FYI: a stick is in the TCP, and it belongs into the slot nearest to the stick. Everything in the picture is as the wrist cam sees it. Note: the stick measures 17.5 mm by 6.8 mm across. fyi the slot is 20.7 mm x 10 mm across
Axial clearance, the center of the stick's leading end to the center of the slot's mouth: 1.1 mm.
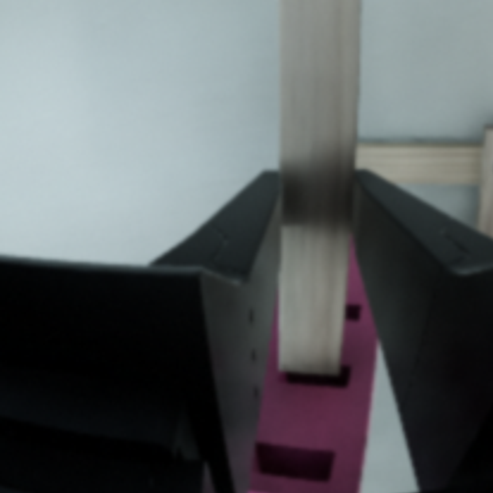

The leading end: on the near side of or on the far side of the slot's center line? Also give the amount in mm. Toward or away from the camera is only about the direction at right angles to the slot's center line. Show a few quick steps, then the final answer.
Leading end at [309, 367], slot at [315, 374]
Gap along the axis ≈ 1.1 mm
Pushed straight in, it lands at [310, 369]
Its miss has a component of 4.8 px to the far side
Scale that way ≈ 2.16 px/mm
Offset = 4.8 / 2.16 = 2.2 mm
Final answer: 2.2 mm to the far side

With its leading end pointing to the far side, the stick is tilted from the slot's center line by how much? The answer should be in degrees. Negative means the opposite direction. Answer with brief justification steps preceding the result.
If it were straight, the stick would be seen about 48° from end-on
It's seen about 44° from end-on
Its back end leans 48 - 44 = 4° to the near side, so its leading end points to the far side
Final answer: 4

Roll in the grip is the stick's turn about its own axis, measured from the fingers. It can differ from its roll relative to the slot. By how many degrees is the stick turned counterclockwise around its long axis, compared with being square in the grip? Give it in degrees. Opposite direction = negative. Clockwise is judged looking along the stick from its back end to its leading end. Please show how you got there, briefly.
Across its leading end, its midline runs from [280, 365] to [339, 368]
Square in the fingers, that would run from [280, 367] to [338, 365]
So it's rolled about 7° clockwise
Final answer: -7

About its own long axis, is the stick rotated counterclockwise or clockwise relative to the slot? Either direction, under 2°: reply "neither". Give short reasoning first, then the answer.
Across its leading end, its midline runs from [280, 365] to [339, 368]
Matched to the slot, that would run from [281, 362] to [338, 370]
So it's rolled about 8° counterclockwise
Final answer: Counterclockwise

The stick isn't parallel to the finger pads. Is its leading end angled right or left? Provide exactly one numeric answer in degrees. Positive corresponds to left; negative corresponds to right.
0

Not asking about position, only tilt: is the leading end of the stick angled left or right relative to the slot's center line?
Left

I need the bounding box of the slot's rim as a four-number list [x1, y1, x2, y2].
[277, 360, 351, 388]

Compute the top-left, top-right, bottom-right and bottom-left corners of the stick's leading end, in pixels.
[281, 357], [339, 360], [339, 376], [279, 373]

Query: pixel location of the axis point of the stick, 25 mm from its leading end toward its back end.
[312, 303]

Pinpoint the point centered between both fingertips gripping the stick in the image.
[309, 190]

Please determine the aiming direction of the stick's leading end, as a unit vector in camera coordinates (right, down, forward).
[0.00, 0.96, 0.29]

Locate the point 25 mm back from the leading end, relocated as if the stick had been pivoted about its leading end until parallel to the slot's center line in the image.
[306, 300]
